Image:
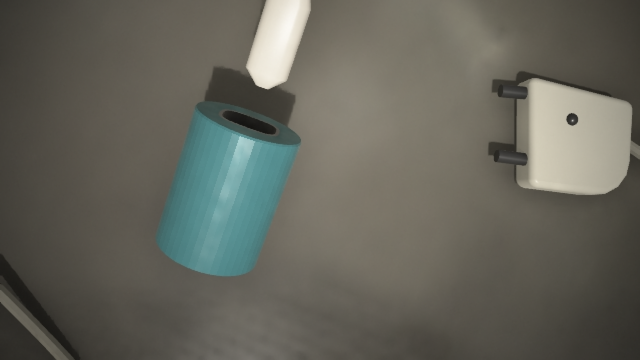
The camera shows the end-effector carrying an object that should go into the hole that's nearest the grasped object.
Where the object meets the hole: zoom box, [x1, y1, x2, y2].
[180, 0, 390, 210]
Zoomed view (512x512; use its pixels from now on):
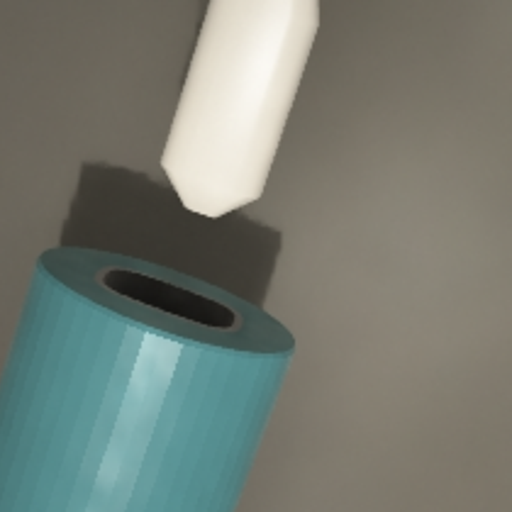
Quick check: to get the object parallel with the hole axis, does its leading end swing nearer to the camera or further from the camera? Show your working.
If it were straight, the object would be seen about 81° from end-on
It's seen about 78° from end-on
Its tail end leans 81 - 78 = 3° nearer to the camera, so its leading end points further from the camera
Final answer: Nearer
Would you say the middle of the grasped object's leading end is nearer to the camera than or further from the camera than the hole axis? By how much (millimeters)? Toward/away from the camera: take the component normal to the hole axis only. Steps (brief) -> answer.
Leading end at (201, 210), hole at (170, 298)
Gap along the axis ≈ 9.9 mm
Pushed straight in, it lands at (174, 288)
Its miss has a component of 10.0 px further from the camera
Scale that way ≈ 1.94 px/mm
Offset = 10.0 / 1.94 = 5.2 mm
Final answer: Further, 5.2 mm
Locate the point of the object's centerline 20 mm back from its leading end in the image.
(255, 40)
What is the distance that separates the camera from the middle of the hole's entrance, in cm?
15.1 cm
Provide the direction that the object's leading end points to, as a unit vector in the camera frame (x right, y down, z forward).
[-0.34, 0.88, 0.33]
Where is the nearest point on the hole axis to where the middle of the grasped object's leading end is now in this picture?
(198, 216)
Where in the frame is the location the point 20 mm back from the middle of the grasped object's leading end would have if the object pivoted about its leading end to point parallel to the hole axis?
(258, 41)
